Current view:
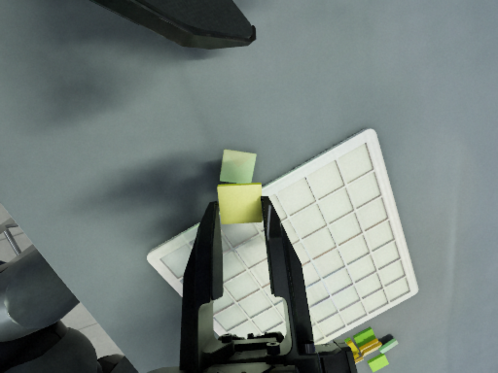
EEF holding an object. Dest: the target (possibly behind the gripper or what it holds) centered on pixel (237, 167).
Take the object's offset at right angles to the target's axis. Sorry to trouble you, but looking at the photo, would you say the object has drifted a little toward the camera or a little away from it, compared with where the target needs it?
away
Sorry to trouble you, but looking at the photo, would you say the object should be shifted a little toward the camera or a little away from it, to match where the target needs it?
toward
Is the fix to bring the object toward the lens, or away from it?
Toward the lens, 11 mm.
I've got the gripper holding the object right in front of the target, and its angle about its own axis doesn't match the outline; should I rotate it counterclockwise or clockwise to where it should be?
Rotate it 13° clockwise.
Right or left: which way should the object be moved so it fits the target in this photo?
right
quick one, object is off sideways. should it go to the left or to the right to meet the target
to the right
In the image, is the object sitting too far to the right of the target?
No
